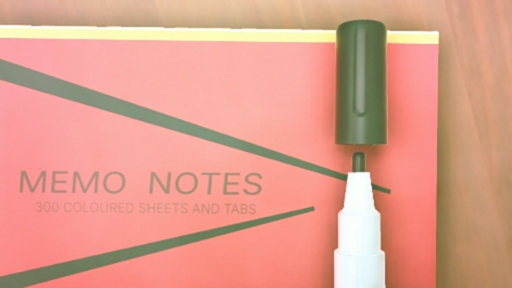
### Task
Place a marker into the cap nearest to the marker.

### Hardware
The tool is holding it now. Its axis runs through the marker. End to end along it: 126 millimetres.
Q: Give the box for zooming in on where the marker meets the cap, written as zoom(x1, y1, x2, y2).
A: zoom(290, 100, 430, 240)
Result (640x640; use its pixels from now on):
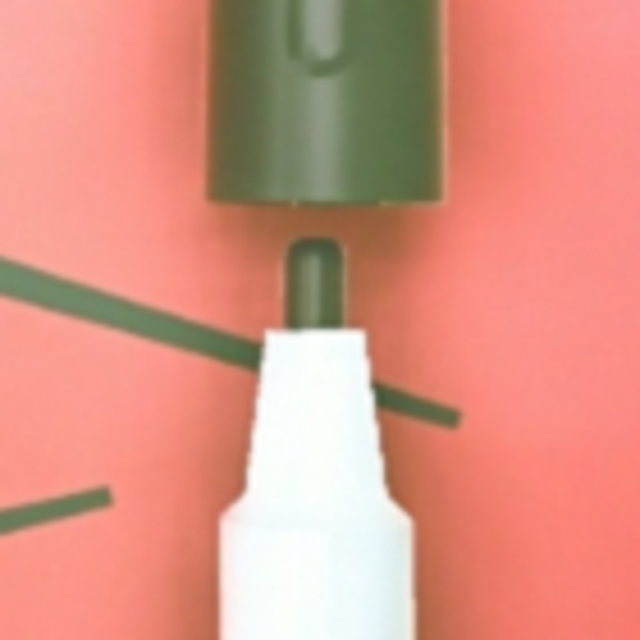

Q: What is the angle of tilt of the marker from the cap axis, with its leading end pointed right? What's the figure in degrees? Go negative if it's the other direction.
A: -1

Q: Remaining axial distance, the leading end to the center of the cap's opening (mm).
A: 2.1 mm

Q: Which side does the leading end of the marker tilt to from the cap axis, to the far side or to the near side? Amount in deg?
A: 0°

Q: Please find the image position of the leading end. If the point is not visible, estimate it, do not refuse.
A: [314, 237]

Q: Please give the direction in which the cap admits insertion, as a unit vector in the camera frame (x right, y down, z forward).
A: [0.01, -1.00, 0.00]

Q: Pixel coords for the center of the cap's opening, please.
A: [322, 204]

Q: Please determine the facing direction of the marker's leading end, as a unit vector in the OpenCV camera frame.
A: [0.00, -1.00, 0.01]

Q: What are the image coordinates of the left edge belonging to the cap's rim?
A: [224, 204]
